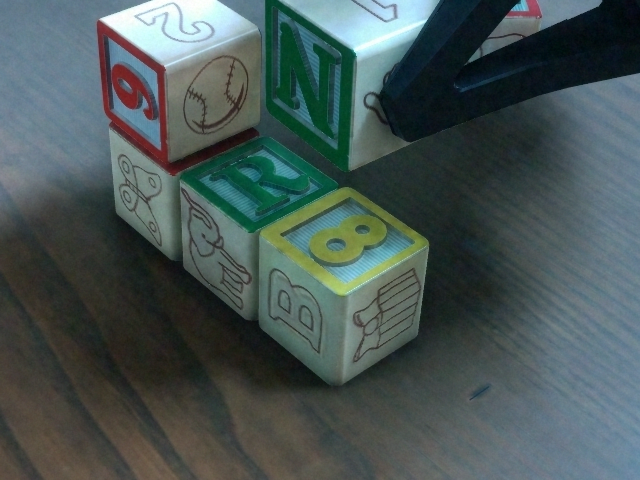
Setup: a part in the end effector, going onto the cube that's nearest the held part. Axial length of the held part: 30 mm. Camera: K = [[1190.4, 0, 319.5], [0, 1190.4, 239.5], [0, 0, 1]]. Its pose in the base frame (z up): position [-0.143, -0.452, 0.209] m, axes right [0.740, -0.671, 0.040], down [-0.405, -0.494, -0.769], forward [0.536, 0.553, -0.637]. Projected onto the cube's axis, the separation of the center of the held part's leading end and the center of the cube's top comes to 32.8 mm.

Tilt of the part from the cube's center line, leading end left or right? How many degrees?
right, 1°
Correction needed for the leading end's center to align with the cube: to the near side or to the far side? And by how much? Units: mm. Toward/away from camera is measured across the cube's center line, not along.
near side, 0.9 mm
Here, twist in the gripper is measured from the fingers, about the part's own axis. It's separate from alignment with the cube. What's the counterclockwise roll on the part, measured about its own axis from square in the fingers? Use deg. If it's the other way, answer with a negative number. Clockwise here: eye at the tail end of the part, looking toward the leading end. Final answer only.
-1
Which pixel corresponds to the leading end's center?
(359,120)
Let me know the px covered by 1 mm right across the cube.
4.2
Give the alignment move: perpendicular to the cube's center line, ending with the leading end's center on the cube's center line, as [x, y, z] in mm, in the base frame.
[-1.6, 0.4, 0.0]
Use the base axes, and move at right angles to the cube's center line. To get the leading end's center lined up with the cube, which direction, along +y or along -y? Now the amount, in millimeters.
+y, 0.4 mm
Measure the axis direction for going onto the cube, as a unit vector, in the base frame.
[0.00, 0.00, -1.00]
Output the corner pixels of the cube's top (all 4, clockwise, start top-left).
(254,231), (347,183), (435,242), (341,298)
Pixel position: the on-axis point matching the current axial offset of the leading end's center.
(352,122)
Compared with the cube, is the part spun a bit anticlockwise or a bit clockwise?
clockwise
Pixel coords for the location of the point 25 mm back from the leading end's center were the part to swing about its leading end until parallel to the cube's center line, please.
(366,19)
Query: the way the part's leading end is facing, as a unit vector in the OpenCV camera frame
[-0.03, 0.76, 0.64]
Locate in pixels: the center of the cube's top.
(344,237)
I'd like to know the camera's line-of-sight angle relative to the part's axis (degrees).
56°
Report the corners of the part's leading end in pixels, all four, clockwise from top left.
(264,112), (368,70), (454,128), (348,176)
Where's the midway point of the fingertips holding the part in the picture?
(340,80)
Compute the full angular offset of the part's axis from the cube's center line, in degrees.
1°
